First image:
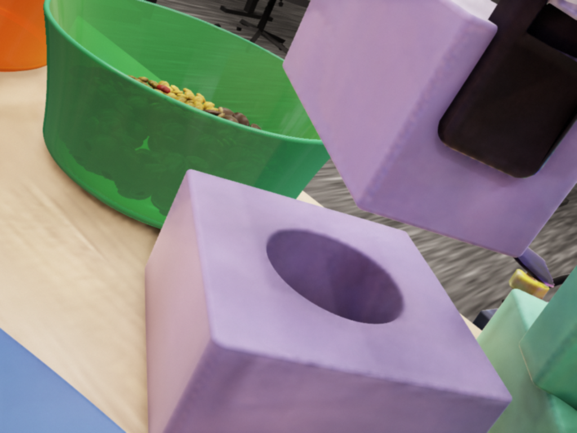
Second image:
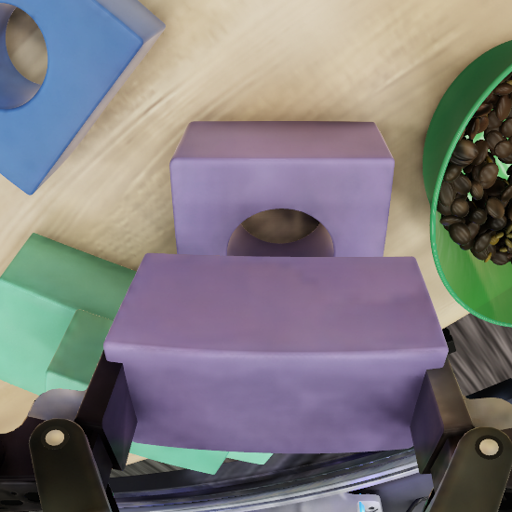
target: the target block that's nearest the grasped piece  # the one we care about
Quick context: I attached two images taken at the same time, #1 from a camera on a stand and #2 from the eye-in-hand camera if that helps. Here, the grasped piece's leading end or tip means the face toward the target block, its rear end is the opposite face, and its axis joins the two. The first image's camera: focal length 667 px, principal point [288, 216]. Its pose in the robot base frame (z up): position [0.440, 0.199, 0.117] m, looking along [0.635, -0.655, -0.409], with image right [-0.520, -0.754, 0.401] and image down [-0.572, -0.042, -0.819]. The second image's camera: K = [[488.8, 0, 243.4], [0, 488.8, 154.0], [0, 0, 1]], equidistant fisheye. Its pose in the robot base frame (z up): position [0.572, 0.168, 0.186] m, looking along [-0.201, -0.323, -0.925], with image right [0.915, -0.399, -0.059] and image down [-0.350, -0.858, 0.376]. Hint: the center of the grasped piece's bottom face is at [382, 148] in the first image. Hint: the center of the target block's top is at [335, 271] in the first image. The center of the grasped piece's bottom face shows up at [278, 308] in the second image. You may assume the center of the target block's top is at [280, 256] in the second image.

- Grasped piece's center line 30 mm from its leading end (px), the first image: [446, 30]
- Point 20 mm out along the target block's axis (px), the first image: [370, 208]
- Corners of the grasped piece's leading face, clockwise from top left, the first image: [279, 66], [398, 110], [523, 262], [356, 211]
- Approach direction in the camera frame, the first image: [-0.40, 0.82, 0.41]
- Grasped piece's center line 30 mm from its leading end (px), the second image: [276, 385]
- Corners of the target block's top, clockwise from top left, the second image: [166, 157], [397, 158], [371, 332], [184, 330]
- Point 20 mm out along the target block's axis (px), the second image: [280, 290]
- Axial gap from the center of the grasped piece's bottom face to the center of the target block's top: 36 mm
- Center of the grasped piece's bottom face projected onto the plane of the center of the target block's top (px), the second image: [278, 243]
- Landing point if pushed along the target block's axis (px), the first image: [318, 269]
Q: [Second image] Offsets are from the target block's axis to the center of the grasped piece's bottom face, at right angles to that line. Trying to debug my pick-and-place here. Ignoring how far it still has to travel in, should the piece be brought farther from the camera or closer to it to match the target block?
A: Farther
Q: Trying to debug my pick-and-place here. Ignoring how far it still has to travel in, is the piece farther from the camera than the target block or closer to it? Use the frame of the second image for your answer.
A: Closer
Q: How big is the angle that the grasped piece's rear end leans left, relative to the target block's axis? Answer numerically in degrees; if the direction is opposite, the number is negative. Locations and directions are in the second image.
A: 1
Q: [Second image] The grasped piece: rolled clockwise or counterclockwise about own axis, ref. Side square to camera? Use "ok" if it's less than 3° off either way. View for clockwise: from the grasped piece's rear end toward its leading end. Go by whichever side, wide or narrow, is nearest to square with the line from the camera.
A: ok
